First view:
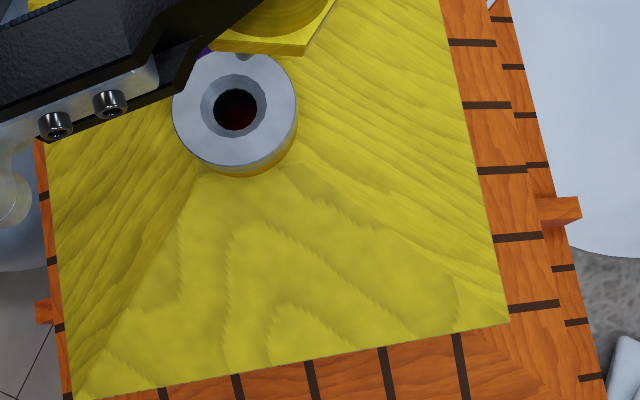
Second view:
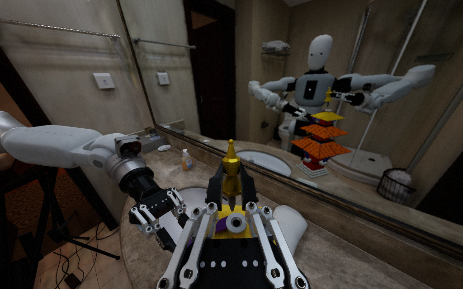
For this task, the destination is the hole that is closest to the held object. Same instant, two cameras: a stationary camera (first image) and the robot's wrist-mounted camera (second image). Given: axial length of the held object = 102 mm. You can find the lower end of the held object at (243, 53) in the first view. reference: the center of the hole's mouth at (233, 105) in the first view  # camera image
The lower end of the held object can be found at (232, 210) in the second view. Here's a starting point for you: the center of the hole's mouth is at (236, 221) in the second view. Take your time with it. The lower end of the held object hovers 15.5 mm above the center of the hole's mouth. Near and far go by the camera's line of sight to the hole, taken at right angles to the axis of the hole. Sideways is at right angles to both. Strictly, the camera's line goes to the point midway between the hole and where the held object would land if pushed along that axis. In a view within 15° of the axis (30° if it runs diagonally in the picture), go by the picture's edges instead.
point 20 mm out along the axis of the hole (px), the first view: (219, 76)
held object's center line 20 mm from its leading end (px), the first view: (251, 13)
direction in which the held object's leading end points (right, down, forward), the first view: [-0.16, 0.27, 0.95]
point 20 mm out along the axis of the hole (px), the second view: (236, 212)
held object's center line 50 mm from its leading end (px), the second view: (231, 178)
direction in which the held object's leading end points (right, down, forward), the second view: [0.02, 0.97, 0.23]
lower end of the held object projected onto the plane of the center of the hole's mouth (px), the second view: (232, 217)
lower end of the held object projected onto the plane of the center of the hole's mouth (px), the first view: (252, 77)

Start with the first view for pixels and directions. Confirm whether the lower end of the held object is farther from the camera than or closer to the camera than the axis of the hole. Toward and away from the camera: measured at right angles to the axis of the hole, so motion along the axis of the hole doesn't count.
farther

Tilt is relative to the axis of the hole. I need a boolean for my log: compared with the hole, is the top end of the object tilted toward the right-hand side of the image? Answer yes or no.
yes

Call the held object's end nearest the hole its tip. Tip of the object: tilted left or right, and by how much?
Left by 13.1°
